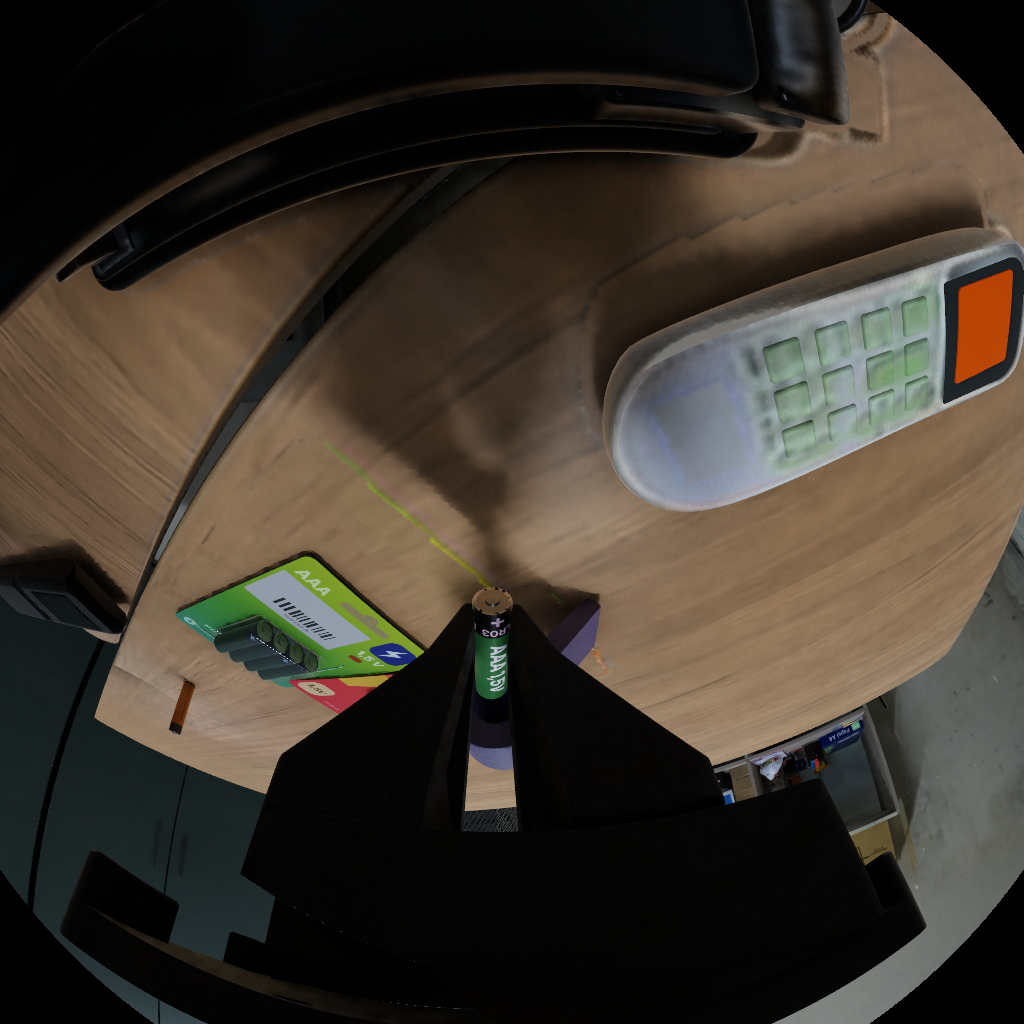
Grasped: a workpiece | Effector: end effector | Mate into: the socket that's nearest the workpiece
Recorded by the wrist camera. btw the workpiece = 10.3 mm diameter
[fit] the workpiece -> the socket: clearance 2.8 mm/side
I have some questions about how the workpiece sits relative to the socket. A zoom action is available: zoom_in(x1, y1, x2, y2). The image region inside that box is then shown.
zoom_in(420, 600, 570, 750)
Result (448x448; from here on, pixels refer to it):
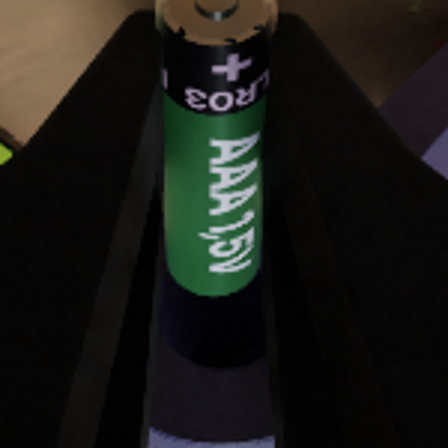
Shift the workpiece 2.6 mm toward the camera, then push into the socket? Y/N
No. Swing the workpiece's rear end 9° left and 5° toward the camera, pivoting on its leading end. Then make that move, and push it straight in.
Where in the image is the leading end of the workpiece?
[213, 258]
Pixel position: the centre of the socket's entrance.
[224, 304]
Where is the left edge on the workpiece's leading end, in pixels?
[167, 268]
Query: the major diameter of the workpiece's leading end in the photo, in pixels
94 px
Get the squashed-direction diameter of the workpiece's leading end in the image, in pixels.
79 px
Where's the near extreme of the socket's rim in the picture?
[244, 365]
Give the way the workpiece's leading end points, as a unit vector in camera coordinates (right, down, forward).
[-0.04, 0.80, 0.60]
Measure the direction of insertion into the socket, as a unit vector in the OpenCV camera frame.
[0.08, 0.72, 0.69]
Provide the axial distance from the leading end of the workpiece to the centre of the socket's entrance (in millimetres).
7.7 mm
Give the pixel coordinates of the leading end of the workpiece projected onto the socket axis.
[216, 279]
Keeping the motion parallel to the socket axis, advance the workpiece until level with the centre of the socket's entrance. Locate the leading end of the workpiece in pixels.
[221, 283]
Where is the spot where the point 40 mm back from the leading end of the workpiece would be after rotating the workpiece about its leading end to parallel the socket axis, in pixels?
[157, 73]
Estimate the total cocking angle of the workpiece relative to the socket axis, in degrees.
10°
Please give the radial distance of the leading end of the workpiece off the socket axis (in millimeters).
2.6 mm
